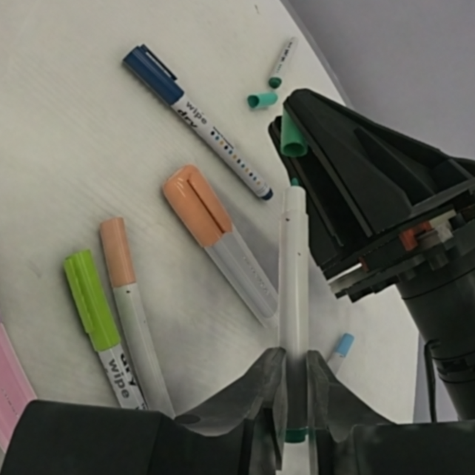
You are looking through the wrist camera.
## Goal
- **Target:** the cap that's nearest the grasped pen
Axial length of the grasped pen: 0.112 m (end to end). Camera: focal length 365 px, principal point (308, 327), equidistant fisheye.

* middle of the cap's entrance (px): (294, 149)
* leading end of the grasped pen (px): (294, 178)
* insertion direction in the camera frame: [-0.01, -0.98, 0.20]
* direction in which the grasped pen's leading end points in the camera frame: [0.00, -0.99, 0.11]
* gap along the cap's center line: 14 mm
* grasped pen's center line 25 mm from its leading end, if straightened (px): (294, 227)
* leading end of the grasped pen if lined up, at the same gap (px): (293, 174)
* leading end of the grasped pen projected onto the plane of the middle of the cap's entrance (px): (294, 154)

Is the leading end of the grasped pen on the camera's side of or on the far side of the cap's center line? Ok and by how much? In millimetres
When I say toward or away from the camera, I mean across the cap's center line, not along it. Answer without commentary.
3 mm to the far side

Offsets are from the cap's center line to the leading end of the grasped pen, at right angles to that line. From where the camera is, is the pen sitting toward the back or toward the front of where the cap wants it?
back

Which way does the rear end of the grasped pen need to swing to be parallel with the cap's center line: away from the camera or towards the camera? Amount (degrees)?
5.3 degrees towards

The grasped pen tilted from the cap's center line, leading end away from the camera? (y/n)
no
